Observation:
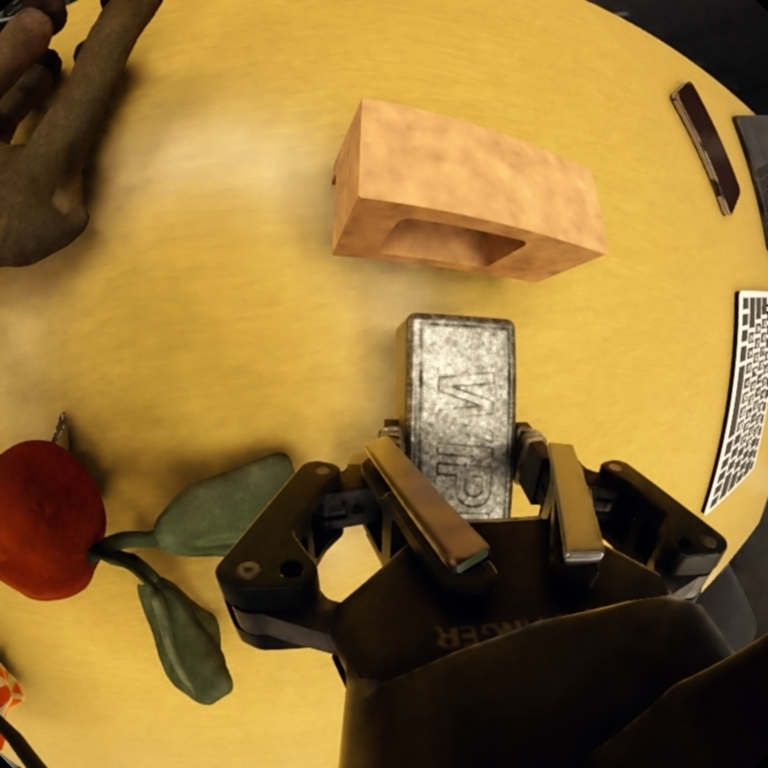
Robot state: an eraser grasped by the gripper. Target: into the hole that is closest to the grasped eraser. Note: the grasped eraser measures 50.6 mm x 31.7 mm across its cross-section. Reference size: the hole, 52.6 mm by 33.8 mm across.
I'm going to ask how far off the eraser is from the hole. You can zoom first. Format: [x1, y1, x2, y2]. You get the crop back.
[320, 170, 720, 570]
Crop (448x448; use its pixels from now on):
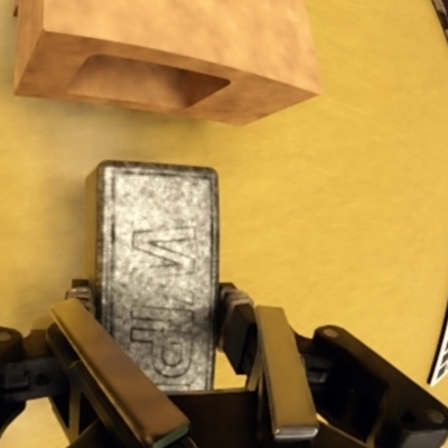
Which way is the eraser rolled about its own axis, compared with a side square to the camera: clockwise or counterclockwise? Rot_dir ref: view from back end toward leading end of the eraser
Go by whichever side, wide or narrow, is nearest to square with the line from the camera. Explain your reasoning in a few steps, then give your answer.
Across its leading end, its midline runs from (92,165) to (201,172)
Square to the camera, that would run from (92,169) to (207,168)
So it's rolled about 19° clockwise
So: clockwise
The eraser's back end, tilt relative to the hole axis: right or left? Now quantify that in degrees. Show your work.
Leading end at (149,168)
50 mm back along its center line: (149,291)
If it were straight, that would be at (151,290)
The difference has a component of 1.3 px left
At about 2.45 px/mm, that's 1.3 / 2.45 = 0.5 mm
Its back end leans asin(0.5 / 50) = 1° that way, so its leading end points right
So: left, 1°
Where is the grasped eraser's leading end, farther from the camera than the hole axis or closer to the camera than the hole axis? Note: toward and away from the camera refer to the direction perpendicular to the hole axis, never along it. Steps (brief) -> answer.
Leading end at (149,168), hole at (146,84)
Gap along the axis ≈ 23.5 mm
Pushed straight in, it lands at (147,114)
Its miss has a component of 29.9 px farther from the camera
Scale that way ≈ 0.91 px/mm
Offset = 29.9 / 0.91 = 32.9 mm
So: farther
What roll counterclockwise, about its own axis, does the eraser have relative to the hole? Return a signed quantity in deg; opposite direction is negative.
8
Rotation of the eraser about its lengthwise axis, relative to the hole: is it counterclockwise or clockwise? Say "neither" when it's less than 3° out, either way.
counterclockwise
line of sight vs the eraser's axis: 78°
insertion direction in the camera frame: [0.00, -1.00, 0.03]
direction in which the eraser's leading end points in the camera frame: [0.01, -1.00, 0.04]
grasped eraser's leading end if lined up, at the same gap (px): (149,149)
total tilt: 1°
